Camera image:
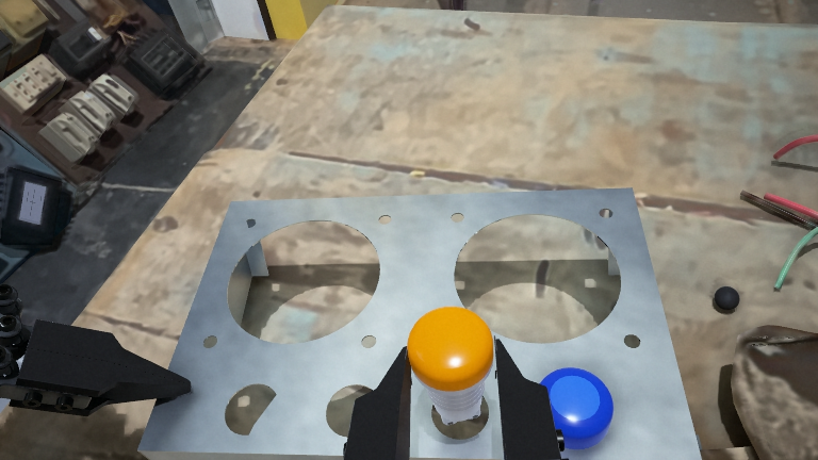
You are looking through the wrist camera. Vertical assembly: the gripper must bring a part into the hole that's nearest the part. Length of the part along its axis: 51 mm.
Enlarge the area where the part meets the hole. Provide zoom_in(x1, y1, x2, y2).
zoom_in(360, 280, 540, 460)
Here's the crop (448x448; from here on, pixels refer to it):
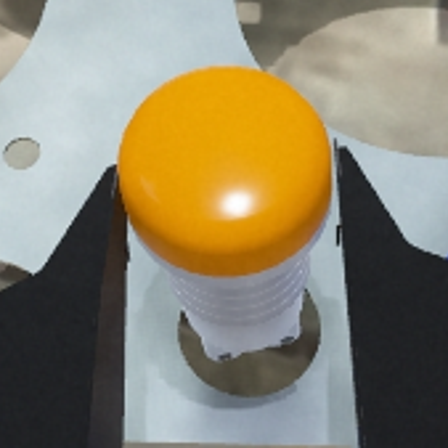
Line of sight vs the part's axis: 26°
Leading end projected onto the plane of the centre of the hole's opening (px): [247, 328]
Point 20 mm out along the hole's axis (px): [241, 263]
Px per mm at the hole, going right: 6.7
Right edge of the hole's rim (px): [320, 320]
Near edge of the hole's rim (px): [257, 397]
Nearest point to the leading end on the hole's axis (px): [247, 319]
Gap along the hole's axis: 2.6 mm
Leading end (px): [246, 320]
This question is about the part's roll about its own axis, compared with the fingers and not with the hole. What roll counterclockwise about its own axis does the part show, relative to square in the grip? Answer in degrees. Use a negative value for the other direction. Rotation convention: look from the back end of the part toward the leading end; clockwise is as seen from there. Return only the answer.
+13
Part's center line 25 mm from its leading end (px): [234, 239]
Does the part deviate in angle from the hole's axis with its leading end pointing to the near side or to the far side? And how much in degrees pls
0°
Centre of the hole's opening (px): [248, 327]
